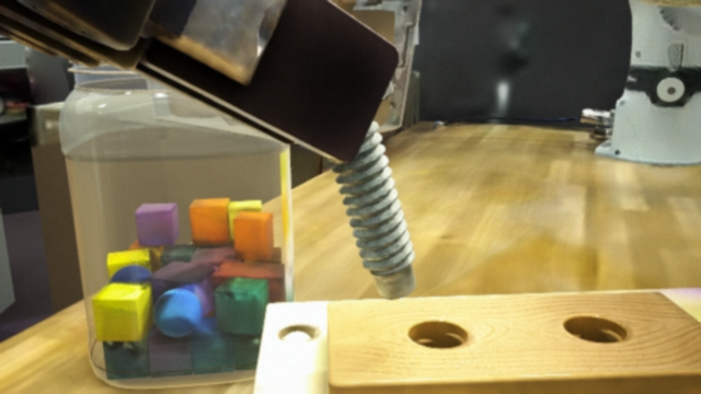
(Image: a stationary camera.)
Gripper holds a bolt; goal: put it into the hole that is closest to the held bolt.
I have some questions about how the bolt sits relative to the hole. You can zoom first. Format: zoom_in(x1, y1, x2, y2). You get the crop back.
zoom_in(220, 74, 540, 394)
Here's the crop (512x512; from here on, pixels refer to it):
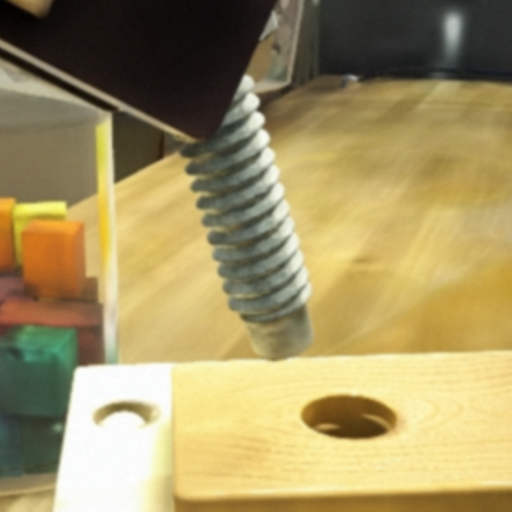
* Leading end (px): [285, 346]
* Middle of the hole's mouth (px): [348, 414]
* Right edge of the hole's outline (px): [397, 416]
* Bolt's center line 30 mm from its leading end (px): [223, 142]
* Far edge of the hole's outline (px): [347, 393]
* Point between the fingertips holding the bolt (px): [181, 47]
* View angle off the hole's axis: 62.9°
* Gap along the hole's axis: 0.0125 m
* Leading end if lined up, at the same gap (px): [350, 333]
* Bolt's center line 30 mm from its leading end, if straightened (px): [287, 127]
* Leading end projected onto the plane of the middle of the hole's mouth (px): [284, 429]

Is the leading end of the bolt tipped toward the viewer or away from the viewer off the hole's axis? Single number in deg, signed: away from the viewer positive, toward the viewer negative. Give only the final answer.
7.3

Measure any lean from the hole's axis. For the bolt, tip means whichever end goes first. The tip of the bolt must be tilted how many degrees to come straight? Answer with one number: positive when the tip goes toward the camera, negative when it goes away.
+7.3°

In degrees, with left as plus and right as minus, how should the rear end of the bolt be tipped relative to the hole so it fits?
-15.1°

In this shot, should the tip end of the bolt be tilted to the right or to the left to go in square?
It should be tilted to the left.

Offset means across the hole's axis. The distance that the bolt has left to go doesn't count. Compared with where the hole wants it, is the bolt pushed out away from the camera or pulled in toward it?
Pulled in

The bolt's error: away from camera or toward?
Toward the camera.
